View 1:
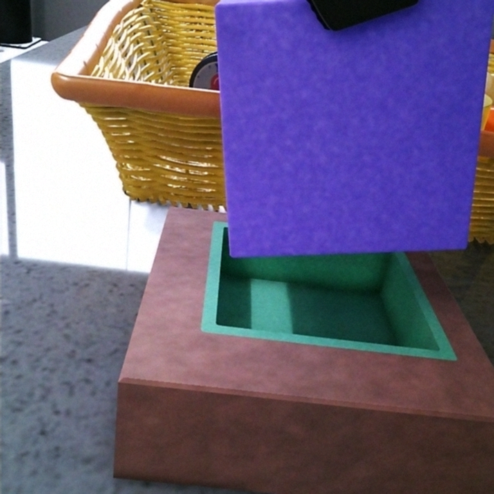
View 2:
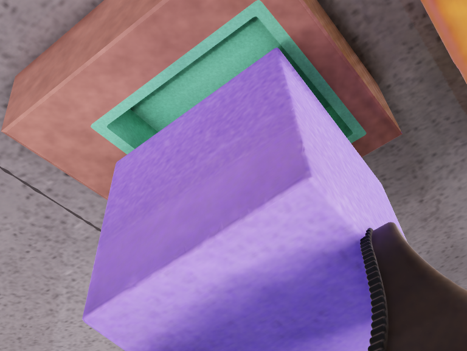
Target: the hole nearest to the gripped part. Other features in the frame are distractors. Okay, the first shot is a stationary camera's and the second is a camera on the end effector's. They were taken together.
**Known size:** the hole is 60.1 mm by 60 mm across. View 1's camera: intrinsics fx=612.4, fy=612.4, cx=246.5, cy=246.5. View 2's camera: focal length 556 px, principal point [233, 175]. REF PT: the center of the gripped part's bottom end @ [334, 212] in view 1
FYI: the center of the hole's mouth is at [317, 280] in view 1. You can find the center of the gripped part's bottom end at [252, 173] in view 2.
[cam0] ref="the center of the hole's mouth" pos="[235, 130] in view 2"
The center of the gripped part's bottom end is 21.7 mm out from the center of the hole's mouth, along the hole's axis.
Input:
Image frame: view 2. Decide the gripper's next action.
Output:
Tilt the gripped part's rear end 2° to the right and 11° away from the viewer, pivoting on its leading end. Move the gripped part 3 mm to the left. Then slide it straight in.
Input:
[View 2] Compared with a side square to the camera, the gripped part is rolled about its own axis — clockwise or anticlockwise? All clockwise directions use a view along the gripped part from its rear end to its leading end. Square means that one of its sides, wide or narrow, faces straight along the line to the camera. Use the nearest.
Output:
anticlockwise
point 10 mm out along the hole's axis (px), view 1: [324, 251]
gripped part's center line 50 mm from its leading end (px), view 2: [269, 297]
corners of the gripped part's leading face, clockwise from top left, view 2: [114, 162], [276, 44], [383, 184], [234, 270]
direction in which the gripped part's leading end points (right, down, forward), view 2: [-0.05, -0.58, 0.81]
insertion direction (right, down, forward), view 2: [-0.12, -0.71, 0.69]
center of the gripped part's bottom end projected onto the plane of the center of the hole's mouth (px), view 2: [243, 127]
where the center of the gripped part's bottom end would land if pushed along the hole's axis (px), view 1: [320, 276]
